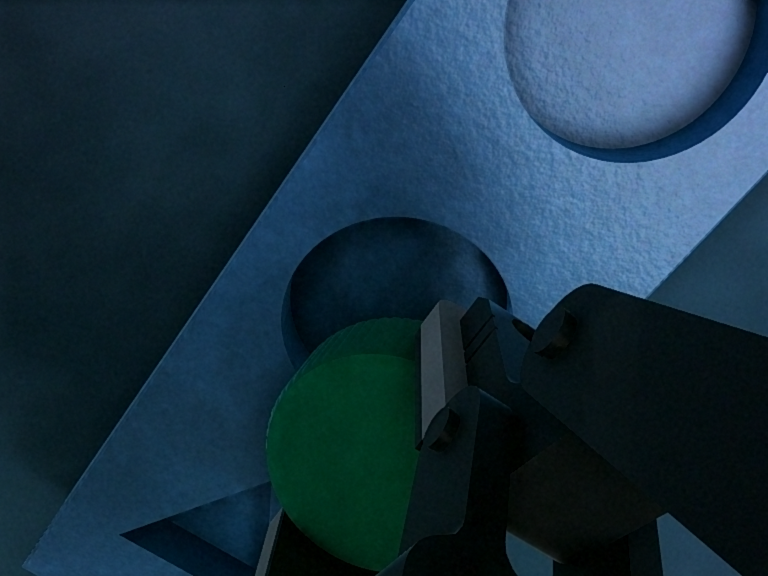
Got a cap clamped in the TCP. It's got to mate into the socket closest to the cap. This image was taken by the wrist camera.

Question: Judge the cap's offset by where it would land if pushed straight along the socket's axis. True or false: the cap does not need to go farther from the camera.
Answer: True
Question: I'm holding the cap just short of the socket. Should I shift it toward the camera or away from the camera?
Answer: I should shift it toward the camera.
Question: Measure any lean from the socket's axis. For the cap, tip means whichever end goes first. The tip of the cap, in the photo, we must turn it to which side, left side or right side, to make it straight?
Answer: left
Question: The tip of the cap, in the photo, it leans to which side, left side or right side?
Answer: right
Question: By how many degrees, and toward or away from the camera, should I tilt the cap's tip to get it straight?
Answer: 7 degrees, toward the camera.
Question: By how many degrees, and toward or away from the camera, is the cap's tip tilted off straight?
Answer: 7 degrees, away from the camera.
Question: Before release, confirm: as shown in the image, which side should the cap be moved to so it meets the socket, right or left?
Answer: Left
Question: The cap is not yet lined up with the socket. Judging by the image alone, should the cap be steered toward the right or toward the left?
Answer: Toward the left
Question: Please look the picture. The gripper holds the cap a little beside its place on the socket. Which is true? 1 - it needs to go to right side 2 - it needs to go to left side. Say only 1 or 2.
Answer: 2
